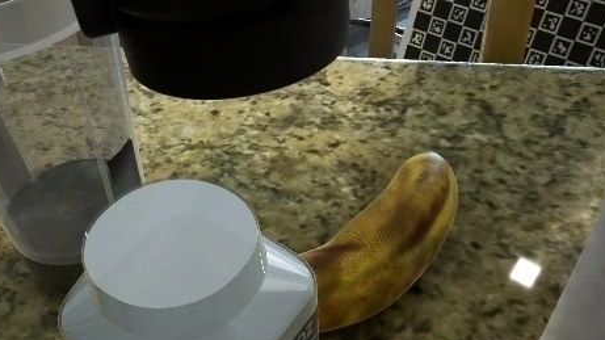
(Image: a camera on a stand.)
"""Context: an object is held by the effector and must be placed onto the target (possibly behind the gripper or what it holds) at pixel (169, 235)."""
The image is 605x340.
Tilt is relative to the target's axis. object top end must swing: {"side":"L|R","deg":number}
{"side":"R","deg":2}
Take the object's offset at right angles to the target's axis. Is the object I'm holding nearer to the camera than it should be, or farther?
It's farther than it should be.
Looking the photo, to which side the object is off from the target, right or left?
Right
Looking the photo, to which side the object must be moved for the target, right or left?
Left
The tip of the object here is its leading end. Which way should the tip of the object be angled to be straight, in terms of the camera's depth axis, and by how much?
Away from the camera, 6°
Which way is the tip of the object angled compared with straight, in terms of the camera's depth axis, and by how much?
Toward the camera, 6°
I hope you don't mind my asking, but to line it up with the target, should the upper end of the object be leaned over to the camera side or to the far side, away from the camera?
Camera side
